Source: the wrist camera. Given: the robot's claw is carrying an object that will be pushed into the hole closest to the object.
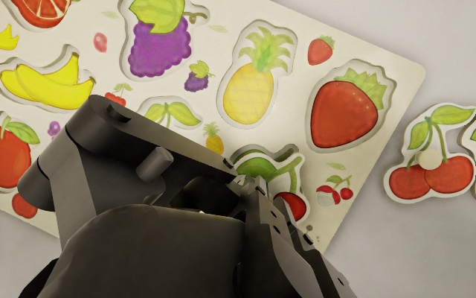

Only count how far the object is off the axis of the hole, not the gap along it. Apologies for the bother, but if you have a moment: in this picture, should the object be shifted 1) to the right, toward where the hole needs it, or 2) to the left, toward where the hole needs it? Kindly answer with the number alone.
2
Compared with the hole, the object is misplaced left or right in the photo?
Right
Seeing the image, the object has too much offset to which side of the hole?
The right
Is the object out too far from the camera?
Yes
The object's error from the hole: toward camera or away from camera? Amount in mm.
Away from camera, 3.1 mm.
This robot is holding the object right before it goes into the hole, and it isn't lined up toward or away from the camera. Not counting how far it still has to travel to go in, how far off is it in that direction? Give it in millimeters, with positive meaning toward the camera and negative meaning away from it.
-3.1 mm
